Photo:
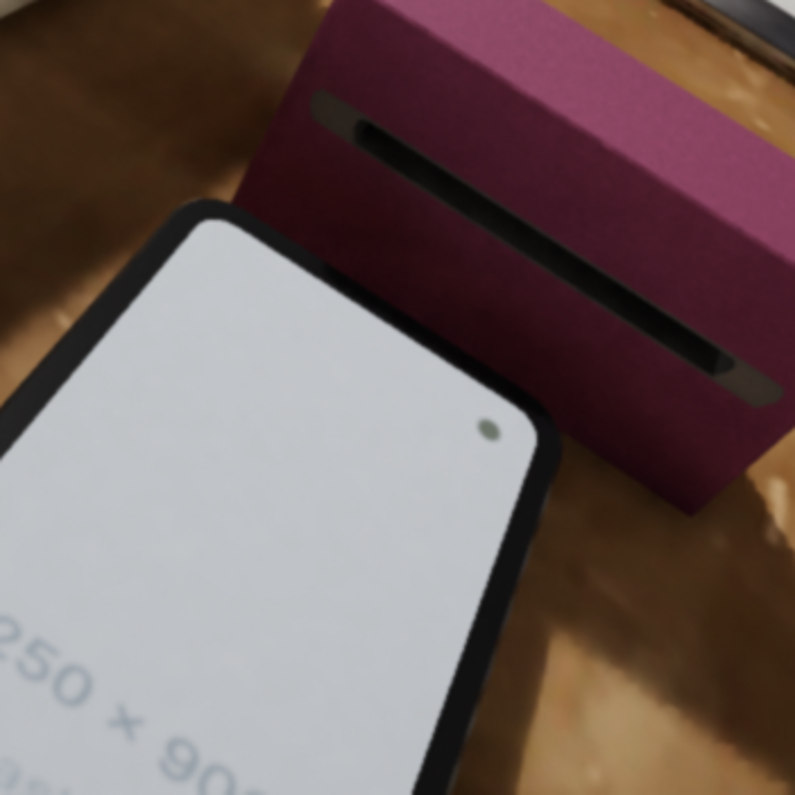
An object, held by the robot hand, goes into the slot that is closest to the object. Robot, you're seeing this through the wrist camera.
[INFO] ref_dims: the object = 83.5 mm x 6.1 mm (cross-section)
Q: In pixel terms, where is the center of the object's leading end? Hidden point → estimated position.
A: [378, 306]
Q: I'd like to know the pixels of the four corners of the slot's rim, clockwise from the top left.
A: [360, 115], [739, 362], [719, 380], [347, 138]
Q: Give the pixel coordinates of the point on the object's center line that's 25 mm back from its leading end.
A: [332, 387]
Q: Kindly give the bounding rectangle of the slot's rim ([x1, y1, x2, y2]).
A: [347, 115, 739, 380]
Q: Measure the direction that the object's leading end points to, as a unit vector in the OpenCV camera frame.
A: [0.37, -0.43, 0.82]
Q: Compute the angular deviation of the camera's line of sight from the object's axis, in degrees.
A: 40.6
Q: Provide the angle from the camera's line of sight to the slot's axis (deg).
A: 42.6
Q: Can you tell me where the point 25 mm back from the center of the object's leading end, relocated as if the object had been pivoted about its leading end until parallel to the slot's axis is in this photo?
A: [323, 396]
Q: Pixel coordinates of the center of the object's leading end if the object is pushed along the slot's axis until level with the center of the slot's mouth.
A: [419, 241]
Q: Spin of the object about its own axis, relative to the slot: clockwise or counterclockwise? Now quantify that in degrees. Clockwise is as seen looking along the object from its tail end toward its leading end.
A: 0.4 degrees counterclockwise
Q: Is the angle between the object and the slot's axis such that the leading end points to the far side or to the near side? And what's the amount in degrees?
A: 7.3 degrees to the far side
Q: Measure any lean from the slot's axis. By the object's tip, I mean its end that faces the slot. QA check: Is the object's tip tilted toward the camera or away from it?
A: The tip is tilted 7.3° away from the camera.
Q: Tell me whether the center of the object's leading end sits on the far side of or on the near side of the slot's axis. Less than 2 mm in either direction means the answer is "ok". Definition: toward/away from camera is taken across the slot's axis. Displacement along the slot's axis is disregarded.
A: Far side
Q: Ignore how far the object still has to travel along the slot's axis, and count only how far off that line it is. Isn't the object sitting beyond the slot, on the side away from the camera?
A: Yes
